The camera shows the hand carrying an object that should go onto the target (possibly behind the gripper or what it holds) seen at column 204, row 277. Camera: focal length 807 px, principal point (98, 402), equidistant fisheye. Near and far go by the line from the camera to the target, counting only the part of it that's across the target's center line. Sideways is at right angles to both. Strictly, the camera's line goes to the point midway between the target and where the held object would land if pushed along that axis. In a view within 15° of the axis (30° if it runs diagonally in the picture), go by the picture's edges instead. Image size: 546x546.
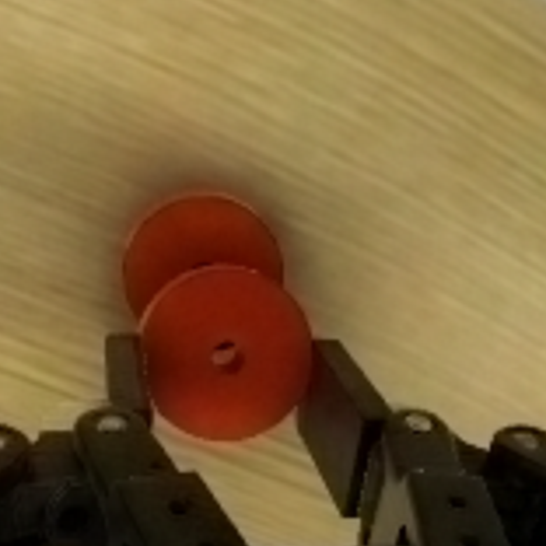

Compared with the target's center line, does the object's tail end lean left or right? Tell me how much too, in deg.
right, 5.5 degrees
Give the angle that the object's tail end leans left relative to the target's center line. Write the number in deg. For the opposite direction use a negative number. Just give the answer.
-5.5
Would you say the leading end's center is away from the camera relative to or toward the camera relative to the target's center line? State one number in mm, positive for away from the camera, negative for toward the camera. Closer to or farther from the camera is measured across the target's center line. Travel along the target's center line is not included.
13
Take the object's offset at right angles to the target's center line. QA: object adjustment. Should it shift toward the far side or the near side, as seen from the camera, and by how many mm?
Near side, 13 mm
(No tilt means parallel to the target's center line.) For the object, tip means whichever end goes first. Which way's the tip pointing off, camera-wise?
Away from the camera.
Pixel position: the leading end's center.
(220, 348)
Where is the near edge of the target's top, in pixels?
(173, 201)
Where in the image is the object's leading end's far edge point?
(250, 423)
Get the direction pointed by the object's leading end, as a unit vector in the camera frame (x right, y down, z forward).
[-0.02, -0.25, 0.97]
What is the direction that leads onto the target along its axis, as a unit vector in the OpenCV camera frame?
[0.01, -0.41, 0.91]
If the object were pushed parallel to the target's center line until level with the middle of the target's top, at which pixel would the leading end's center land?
(214, 332)
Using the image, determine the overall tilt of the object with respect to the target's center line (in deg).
10.1 degrees
